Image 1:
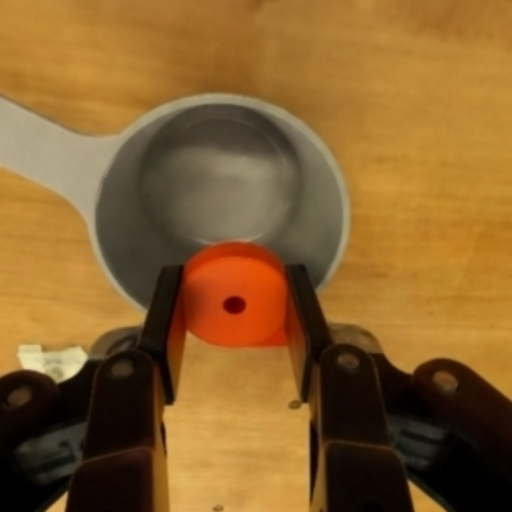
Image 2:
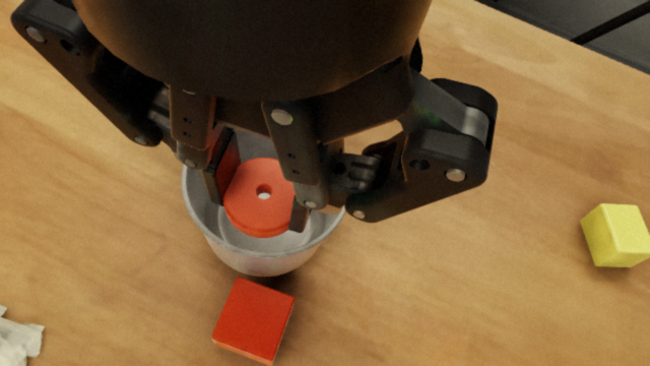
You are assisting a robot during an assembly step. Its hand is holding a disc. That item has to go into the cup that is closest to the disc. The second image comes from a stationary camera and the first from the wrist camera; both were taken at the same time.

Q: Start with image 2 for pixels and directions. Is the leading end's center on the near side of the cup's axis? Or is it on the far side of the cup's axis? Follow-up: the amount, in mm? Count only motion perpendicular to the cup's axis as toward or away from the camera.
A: 17.4 mm to the near side

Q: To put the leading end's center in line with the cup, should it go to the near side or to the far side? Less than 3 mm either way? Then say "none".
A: Far side

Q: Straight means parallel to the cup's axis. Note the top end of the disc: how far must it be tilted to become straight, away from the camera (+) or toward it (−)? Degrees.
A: 3°

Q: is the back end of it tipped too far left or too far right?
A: left

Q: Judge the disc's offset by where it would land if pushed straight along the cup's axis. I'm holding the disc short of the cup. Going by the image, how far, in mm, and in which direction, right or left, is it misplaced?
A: 1.4 mm, left

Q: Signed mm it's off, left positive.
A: 1.4 mm
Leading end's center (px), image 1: [235, 287]
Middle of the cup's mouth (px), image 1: [222, 235]
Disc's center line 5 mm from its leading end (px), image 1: [235, 297]
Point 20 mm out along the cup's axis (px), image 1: [223, 265]
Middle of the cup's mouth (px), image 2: [269, 175]
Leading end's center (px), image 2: [264, 201]
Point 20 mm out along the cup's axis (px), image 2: [270, 155]
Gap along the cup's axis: 6.1 mm
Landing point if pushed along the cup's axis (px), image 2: [263, 206]
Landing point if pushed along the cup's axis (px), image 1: [234, 278]

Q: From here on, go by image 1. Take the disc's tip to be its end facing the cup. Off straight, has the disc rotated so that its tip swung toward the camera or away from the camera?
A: Toward the camera
